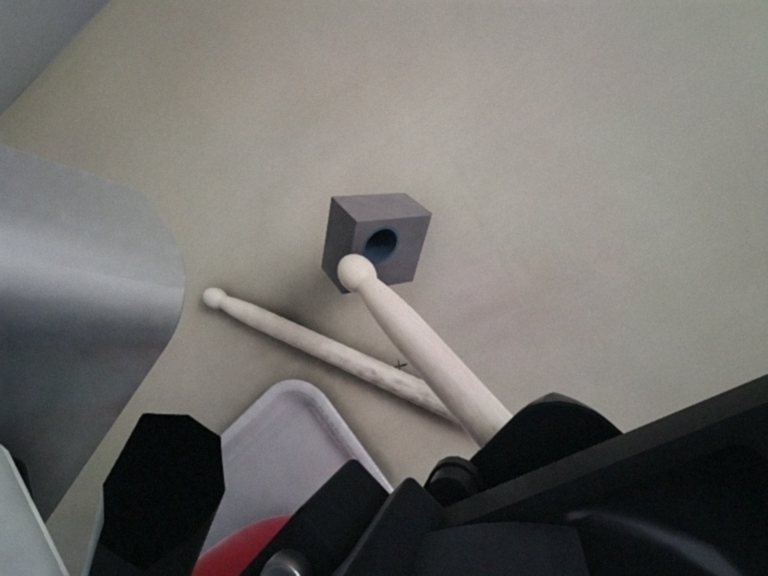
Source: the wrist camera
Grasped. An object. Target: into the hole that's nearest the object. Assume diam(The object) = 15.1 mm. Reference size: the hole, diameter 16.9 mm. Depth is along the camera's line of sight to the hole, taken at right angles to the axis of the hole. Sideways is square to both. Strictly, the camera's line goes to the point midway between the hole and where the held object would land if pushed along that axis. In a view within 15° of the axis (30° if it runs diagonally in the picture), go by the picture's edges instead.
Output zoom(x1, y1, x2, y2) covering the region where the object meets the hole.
zoom(190, 180, 410, 400)
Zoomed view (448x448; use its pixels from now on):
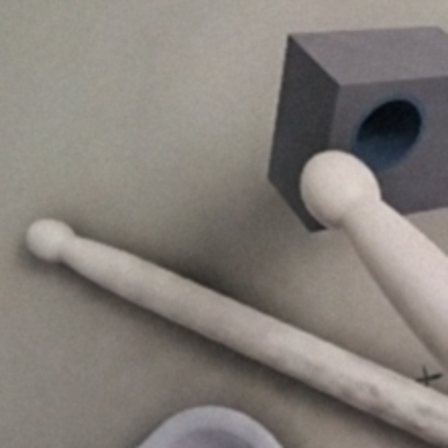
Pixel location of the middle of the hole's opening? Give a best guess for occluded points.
(388, 133)
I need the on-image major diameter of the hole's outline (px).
76
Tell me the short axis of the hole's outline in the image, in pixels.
53
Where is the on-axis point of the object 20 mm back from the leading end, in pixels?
(367, 222)
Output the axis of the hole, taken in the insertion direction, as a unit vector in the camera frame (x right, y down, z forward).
[-0.51, -0.57, 0.64]
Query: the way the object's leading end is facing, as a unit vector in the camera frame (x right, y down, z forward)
[-0.57, -0.62, 0.54]
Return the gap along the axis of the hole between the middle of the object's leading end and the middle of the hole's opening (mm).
3
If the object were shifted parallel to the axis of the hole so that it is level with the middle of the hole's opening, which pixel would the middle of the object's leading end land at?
(309, 156)
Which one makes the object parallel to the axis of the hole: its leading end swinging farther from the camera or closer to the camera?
farther
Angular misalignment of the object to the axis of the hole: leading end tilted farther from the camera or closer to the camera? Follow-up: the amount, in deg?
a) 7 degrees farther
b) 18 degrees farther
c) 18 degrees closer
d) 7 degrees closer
d
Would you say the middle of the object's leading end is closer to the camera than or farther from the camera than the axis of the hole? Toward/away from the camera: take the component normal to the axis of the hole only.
closer
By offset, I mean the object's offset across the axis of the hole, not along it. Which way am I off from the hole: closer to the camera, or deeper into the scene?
Closer to the camera.
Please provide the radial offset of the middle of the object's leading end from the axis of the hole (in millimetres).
20
